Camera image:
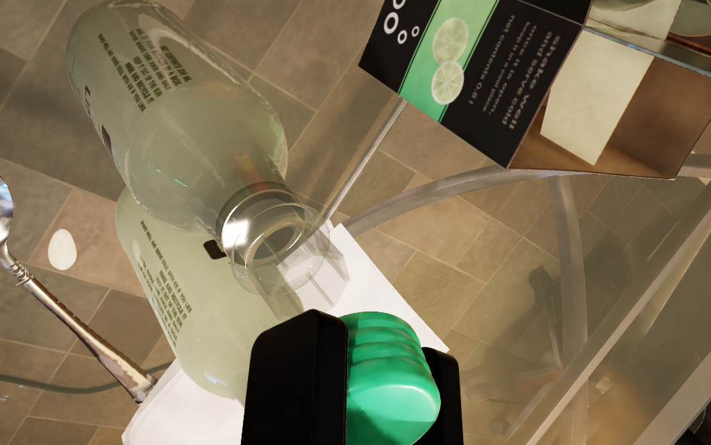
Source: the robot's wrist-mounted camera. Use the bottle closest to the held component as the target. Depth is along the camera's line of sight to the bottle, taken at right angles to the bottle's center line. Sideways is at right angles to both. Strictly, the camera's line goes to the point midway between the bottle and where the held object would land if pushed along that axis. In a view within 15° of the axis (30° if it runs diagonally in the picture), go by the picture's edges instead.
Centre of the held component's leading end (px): (354, 354)
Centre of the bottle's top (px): (310, 287)
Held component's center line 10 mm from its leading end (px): (366, 394)
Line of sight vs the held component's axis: 52°
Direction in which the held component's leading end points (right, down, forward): [-0.23, -0.62, 0.75]
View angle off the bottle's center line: 46°
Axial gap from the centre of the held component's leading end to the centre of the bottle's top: 22.8 mm
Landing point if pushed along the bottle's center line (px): (304, 289)
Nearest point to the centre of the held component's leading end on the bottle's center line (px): (361, 352)
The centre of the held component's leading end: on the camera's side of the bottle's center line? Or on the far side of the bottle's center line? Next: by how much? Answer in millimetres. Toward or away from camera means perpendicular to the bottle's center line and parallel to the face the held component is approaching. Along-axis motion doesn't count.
1.0 mm to the camera's side
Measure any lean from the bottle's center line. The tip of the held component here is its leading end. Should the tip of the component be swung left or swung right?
It should be swung left.
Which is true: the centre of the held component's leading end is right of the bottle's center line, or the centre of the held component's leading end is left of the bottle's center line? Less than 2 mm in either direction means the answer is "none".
none
